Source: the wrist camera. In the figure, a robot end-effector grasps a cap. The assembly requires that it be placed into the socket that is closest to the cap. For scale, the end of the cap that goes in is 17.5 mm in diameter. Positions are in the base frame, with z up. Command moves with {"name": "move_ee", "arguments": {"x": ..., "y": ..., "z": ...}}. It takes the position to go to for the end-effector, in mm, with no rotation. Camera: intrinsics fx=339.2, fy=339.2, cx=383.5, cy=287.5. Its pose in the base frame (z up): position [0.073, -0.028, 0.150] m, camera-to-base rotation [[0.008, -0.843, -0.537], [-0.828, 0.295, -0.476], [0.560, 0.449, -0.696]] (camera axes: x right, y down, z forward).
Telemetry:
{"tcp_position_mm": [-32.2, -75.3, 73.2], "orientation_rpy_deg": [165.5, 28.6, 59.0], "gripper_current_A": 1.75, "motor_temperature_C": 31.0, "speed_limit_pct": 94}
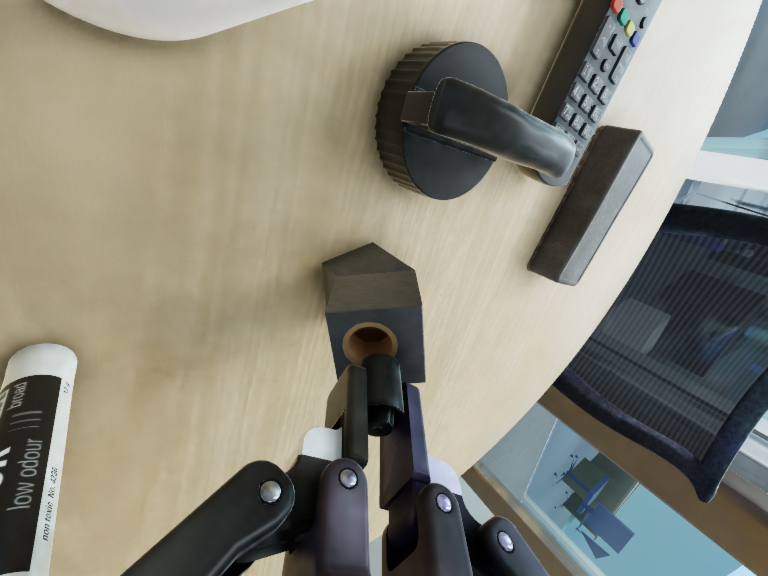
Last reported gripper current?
1.75 A

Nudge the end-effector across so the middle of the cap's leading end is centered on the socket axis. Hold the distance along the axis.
{"name": "move_ee", "arguments": {"x": -26.8, "y": -72.2, "z": 70.2}}

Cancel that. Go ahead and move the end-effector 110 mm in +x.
{"name": "move_ee", "arguments": {"x": 77.8, "y": -75.3, "z": 73.2}}
